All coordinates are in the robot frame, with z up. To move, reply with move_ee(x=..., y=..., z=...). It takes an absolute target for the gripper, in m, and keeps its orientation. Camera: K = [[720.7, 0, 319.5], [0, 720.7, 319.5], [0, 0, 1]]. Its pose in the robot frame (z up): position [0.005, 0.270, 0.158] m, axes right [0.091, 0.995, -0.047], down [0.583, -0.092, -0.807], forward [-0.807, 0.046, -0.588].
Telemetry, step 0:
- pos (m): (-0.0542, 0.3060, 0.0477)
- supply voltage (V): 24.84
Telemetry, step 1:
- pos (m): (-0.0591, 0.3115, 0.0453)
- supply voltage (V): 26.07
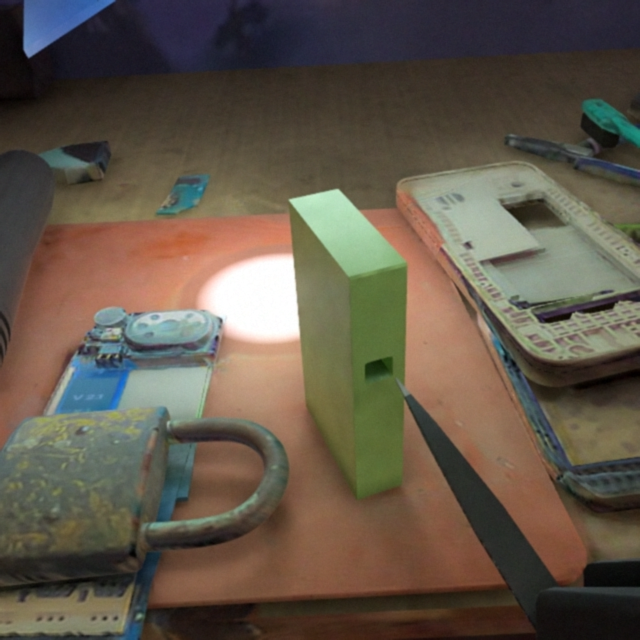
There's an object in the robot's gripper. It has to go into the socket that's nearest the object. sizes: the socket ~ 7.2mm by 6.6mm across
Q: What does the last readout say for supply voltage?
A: 26.07 V

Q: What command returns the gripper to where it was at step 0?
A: move_ee(x=-0.0542, y=0.3060, z=0.0477)

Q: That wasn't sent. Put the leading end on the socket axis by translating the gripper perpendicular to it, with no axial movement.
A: move_ee(x=-0.0580, y=0.3075, z=0.0491)
